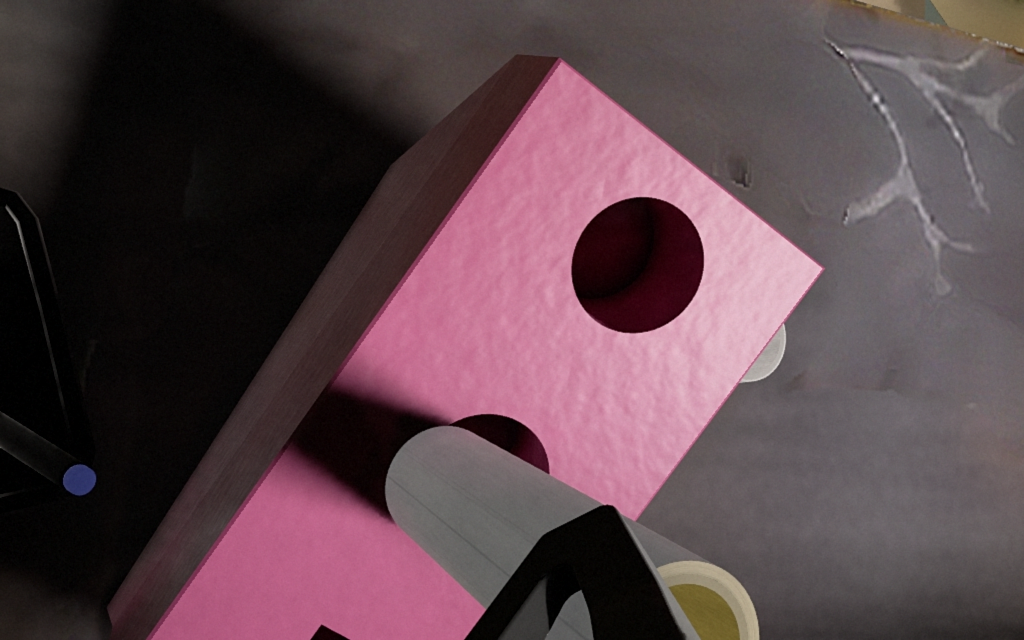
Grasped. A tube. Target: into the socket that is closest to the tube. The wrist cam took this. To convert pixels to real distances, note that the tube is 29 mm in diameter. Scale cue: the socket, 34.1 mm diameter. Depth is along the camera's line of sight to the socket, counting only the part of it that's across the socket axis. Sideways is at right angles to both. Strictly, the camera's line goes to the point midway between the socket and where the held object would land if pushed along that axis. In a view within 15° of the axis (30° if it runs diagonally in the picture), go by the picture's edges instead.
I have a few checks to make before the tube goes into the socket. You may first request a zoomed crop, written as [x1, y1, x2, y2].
[260, 280, 620, 640]
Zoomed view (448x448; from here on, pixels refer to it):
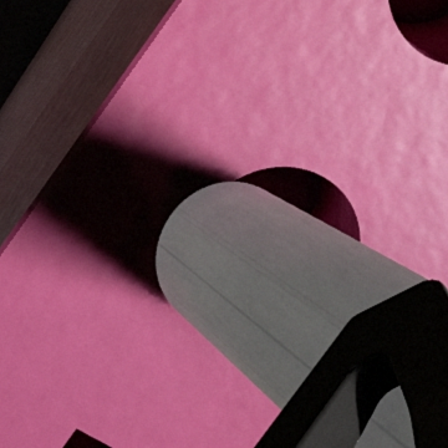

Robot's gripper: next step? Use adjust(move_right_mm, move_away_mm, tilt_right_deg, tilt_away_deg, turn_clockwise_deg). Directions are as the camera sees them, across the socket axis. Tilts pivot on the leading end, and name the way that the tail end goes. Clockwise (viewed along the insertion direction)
adjust(9.7, 4.7, -13, 4, 0)
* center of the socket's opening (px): [277, 247]
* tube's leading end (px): [227, 254]
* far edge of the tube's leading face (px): [256, 317]
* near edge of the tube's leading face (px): [198, 190]
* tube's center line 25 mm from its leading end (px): [272, 287]
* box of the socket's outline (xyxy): [193, 166, 360, 325]
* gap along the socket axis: 4 mm
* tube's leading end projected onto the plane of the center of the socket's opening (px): [224, 247]
